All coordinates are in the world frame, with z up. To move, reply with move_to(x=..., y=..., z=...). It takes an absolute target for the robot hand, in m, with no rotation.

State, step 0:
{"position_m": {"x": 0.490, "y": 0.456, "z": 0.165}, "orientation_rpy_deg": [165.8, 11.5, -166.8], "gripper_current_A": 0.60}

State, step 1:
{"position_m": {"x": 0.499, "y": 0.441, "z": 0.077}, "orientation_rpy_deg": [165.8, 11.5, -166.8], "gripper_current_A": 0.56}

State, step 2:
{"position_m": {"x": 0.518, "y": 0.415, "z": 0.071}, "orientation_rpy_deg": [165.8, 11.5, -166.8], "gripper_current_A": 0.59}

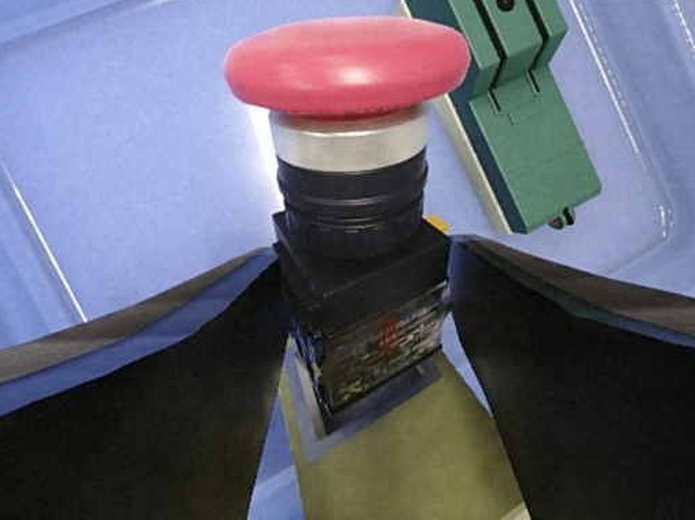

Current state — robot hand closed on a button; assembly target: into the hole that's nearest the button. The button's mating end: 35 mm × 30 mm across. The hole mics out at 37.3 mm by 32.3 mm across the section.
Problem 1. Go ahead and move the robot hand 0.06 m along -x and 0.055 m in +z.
move_to(x=0.458, y=0.415, z=0.126)

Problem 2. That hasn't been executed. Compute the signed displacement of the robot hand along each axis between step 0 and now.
{"x": 0.028, "y": -0.041, "z": -0.094}
